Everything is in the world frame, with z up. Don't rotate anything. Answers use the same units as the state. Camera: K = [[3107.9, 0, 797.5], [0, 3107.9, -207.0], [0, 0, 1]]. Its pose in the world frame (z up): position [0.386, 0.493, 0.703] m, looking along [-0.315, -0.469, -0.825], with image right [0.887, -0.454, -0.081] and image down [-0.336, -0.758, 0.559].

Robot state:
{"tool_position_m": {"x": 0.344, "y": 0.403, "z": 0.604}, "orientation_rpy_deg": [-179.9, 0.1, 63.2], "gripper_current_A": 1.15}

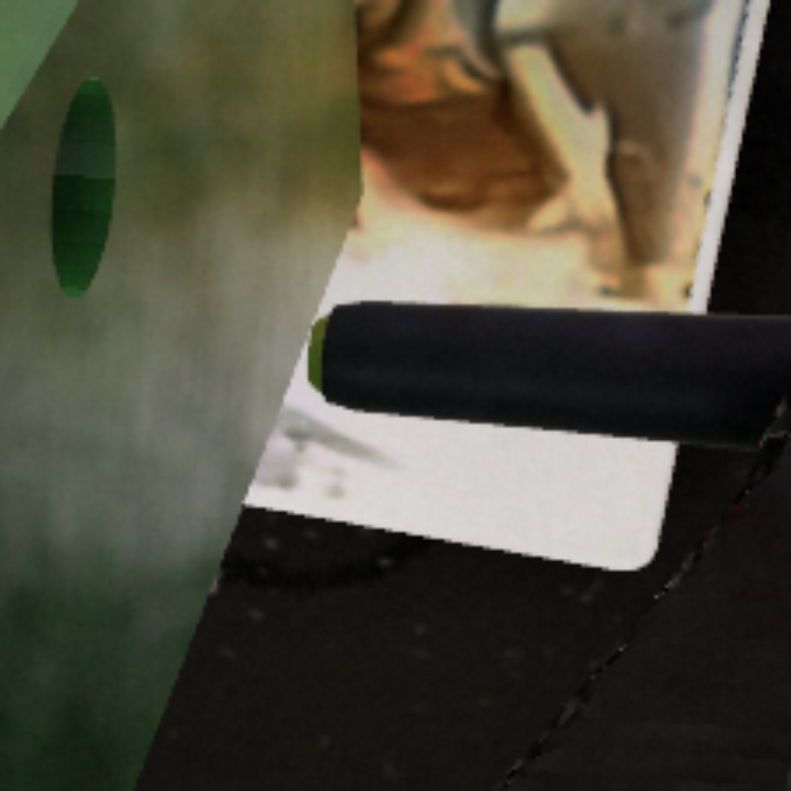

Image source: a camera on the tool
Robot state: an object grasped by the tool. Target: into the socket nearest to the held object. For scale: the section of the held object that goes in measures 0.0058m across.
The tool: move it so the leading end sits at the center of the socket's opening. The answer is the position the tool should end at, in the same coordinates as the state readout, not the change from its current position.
{"x": 0.341, "y": 0.416, "z": 0.605}
